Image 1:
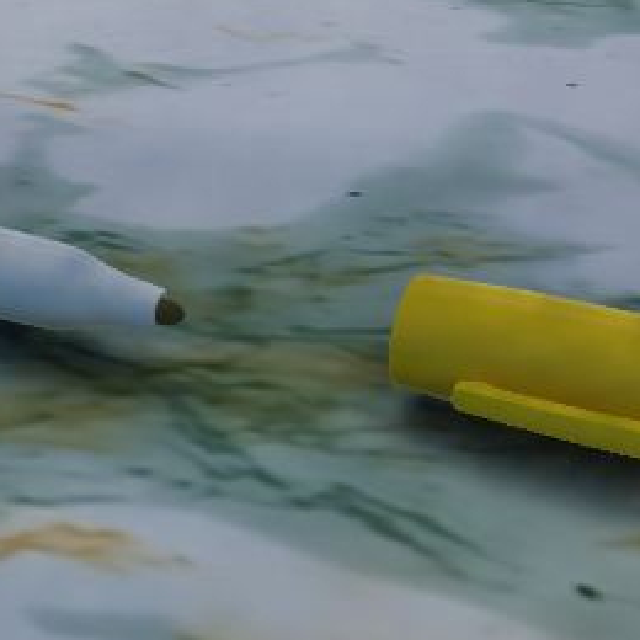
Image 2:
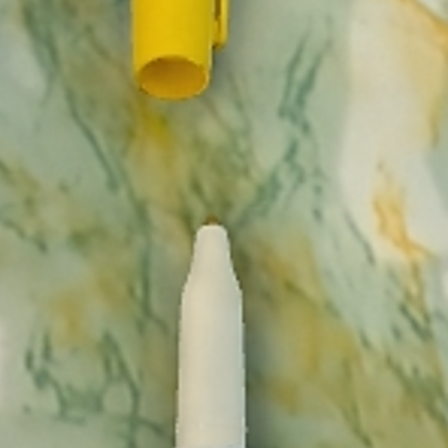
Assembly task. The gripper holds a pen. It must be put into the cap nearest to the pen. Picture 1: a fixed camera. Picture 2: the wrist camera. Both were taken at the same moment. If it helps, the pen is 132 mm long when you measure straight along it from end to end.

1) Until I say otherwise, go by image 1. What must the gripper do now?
Shift the pen 3.4 mm toward the top of the picture and 4.8 mm to the far side. Then slide it straight in.
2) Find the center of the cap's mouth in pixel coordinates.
(407, 329)
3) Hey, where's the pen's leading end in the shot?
(183, 316)
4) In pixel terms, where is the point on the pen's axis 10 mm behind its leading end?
(85, 293)
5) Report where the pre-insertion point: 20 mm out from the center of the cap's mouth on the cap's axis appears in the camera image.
(208, 284)
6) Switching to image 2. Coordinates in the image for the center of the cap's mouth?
(171, 79)
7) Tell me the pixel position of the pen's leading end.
(211, 214)
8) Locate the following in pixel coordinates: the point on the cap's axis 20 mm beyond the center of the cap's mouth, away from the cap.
(170, 211)
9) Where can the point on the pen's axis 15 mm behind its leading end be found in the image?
(211, 319)
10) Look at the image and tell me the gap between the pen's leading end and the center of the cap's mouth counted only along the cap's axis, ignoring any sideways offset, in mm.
19.7
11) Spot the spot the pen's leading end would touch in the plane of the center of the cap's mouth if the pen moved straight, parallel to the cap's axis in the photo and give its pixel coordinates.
(212, 85)
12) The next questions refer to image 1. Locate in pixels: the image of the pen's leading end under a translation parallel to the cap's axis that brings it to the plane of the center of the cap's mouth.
(385, 362)
